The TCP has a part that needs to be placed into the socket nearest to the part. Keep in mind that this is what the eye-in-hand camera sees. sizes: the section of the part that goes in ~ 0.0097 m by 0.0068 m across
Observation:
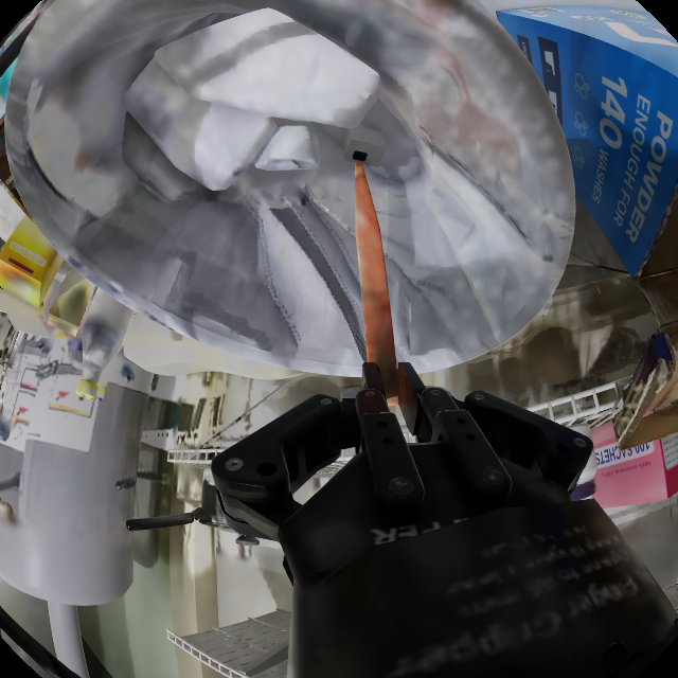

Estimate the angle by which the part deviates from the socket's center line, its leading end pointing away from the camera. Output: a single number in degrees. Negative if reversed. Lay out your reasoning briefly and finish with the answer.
Leading end at [358, 163]
50 mm back along its center line: [363, 200]
If it were straight, that would be at [362, 194]
The difference has a component of 6.3 px away from the camera
At about 1.01 px/mm, that's 6.3 / 1.01 = 6.2 mm
Its rear end leans asin(6.2 / 50) = 7° that way, so its leading end points toward the camera
=> -7

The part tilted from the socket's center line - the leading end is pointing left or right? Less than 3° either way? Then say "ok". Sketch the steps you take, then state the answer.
Leading end at [358, 163]
50 mm back along its center line: [363, 200]
If it were straight, that would be at [362, 194]
The difference has a component of 0.2 px right
At about 1.28 px/mm, that's 0.2 / 1.28 = 0.2 mm
Its rear end leans asin(0.2 / 50) = 0° that way
=> ok
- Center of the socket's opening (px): [359, 156]
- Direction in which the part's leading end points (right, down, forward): [-0.04, -0.93, 0.37]
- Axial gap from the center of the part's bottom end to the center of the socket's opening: 15.0 mm
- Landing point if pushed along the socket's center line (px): [357, 156]
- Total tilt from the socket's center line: 7°
